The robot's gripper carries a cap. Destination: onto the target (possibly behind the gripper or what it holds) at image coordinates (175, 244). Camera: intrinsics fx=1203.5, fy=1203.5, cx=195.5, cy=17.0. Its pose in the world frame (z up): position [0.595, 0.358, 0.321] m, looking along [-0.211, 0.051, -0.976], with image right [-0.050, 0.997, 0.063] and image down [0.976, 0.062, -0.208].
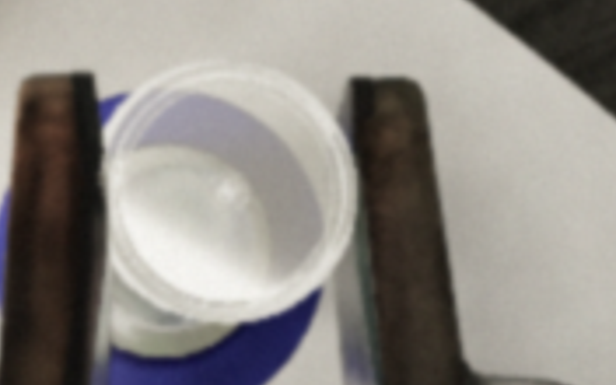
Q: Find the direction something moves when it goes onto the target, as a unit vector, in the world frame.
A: [0.00, 0.00, -1.00]

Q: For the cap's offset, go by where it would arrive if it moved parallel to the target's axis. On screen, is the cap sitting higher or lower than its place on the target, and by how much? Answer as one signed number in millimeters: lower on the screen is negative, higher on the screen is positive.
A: +5.8 mm

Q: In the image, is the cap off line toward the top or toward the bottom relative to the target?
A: Toward the top

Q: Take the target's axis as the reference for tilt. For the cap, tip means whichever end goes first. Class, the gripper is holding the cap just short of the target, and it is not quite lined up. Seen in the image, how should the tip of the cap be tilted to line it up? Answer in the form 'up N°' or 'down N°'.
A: down 4°

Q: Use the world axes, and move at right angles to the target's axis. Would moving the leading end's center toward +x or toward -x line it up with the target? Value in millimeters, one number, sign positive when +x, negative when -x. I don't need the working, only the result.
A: 6.0

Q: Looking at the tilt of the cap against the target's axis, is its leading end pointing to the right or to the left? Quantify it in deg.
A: 3° right

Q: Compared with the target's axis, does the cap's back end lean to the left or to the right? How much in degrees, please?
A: 3° left

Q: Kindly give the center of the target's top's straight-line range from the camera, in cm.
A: 13.3 cm

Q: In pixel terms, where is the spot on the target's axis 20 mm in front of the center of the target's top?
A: [185, 239]

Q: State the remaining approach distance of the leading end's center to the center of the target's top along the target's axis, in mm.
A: Hard to tell from nearly end-on: probably 1 to 15 mm. A look from the side would settle it.

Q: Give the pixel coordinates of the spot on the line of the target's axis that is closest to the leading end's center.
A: [176, 244]

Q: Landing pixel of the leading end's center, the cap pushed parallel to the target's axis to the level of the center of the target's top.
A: [214, 190]
